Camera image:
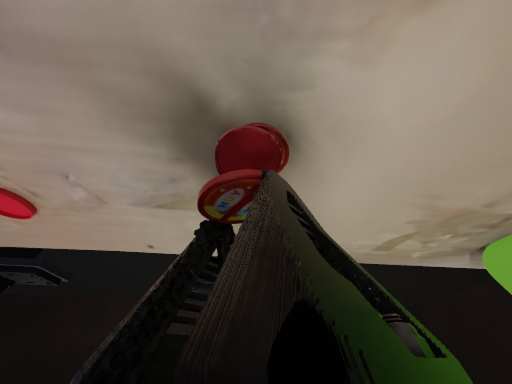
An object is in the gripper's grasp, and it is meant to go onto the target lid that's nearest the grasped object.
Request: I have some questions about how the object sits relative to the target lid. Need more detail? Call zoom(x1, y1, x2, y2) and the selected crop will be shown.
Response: zoom(130, 120, 310, 300)
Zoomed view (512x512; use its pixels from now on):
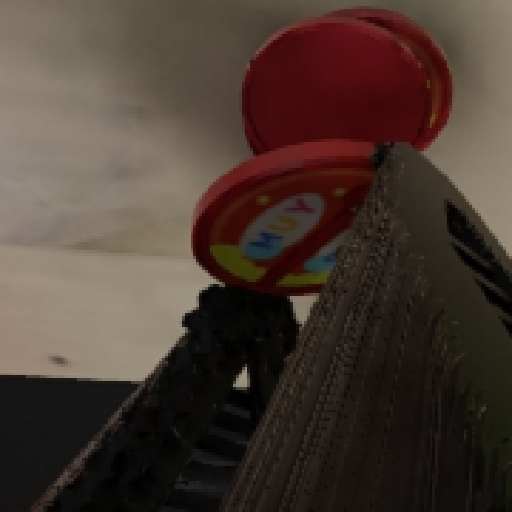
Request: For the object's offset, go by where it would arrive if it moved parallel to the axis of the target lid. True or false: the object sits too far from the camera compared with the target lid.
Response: True
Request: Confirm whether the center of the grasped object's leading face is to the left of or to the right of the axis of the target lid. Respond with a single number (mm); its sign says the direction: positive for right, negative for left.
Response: -2
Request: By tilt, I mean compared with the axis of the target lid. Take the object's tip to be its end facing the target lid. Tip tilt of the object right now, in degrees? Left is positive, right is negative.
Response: +13.4°
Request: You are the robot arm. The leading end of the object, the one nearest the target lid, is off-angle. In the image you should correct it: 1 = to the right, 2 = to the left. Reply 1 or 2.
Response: 1
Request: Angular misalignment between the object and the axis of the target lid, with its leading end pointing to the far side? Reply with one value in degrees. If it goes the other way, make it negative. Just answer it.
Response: -9.2
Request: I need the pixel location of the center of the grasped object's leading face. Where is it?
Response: (317,224)
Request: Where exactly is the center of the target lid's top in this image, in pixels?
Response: (336,115)
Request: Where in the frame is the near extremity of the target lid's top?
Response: (346,22)
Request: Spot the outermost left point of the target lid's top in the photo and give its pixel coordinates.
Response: (239,105)
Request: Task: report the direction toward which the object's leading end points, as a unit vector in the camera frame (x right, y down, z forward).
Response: [-0.20, -0.80, 0.57]
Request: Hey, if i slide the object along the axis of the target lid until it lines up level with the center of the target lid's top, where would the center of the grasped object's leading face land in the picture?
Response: (328,122)
